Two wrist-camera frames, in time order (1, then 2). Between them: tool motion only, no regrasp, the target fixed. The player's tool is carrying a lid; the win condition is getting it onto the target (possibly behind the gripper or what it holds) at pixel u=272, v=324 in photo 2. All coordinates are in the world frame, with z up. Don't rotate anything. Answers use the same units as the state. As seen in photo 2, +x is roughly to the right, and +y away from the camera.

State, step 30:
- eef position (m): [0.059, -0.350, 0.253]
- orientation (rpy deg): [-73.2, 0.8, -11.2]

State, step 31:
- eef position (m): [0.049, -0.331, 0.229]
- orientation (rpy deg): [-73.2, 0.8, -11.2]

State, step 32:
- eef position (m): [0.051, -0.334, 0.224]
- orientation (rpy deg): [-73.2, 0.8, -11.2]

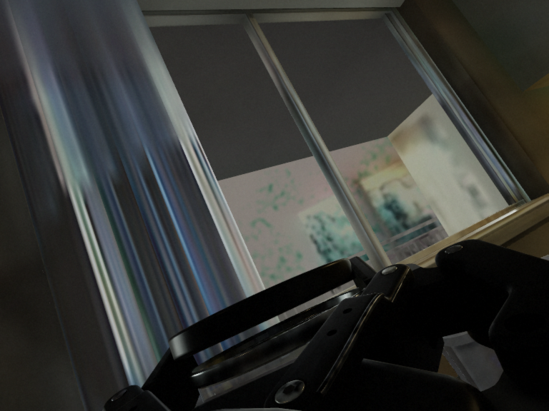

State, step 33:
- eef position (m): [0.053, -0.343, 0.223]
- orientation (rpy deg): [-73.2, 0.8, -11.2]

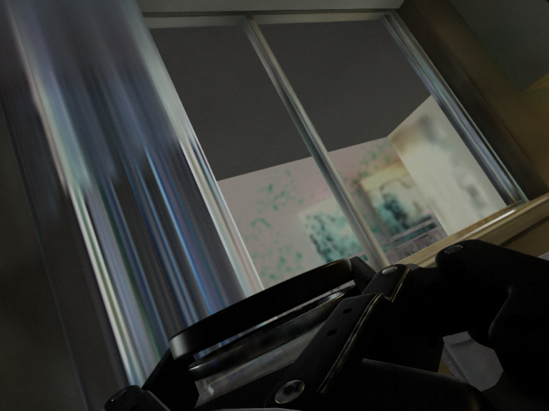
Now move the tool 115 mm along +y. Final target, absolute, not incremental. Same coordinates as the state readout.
[0.053, -0.228, 0.223]
